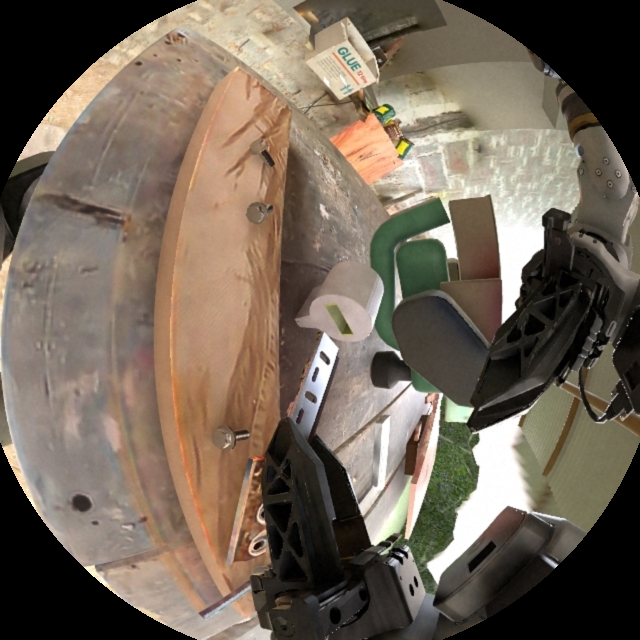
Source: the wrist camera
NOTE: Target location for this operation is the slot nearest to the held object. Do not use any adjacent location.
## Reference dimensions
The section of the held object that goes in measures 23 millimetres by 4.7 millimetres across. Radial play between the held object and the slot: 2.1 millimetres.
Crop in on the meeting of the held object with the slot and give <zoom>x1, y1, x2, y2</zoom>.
<zoom>220, 230, 440, 450</zoom>
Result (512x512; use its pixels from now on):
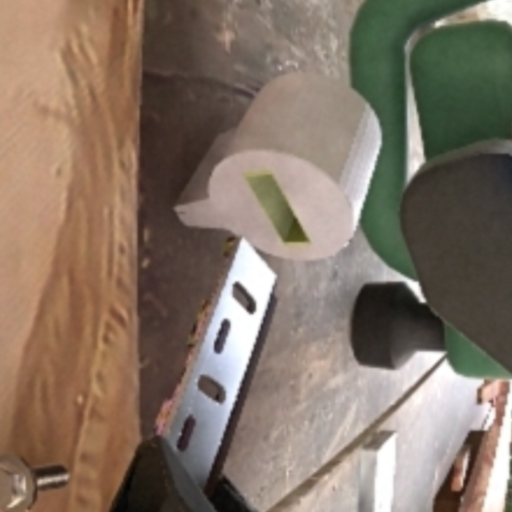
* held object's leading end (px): x=256, y=261
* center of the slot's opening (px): x=278, y=210
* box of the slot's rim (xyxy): [245, 174, 309, 242]
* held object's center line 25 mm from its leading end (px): x=227, y=344
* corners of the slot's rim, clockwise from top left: x=245, y=177, x=272, y=174, x=309, y=241, x=283, y=242
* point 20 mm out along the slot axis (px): x=254, y=262
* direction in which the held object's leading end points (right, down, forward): [0.31, -0.78, 0.54]
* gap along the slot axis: 19.6 mm
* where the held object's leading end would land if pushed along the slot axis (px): x=280, y=210
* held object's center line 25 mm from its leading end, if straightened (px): x=221, y=338
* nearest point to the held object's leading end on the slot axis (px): x=255, y=261

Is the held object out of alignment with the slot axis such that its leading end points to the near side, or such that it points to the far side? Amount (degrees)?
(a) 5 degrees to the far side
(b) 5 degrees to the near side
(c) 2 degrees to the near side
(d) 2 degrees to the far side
b

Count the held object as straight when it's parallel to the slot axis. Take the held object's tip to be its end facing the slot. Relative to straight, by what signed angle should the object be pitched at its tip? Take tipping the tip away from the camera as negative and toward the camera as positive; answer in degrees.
-5°

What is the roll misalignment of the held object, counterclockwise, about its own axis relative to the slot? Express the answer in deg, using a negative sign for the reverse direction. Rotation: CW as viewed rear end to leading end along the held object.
1

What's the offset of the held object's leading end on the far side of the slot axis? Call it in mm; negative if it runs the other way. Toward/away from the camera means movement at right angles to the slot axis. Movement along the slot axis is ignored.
-0.4

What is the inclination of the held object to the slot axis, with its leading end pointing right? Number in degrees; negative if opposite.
-5

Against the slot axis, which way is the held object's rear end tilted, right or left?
right

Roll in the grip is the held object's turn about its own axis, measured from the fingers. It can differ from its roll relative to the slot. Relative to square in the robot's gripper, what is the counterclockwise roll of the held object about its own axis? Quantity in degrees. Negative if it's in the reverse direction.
1
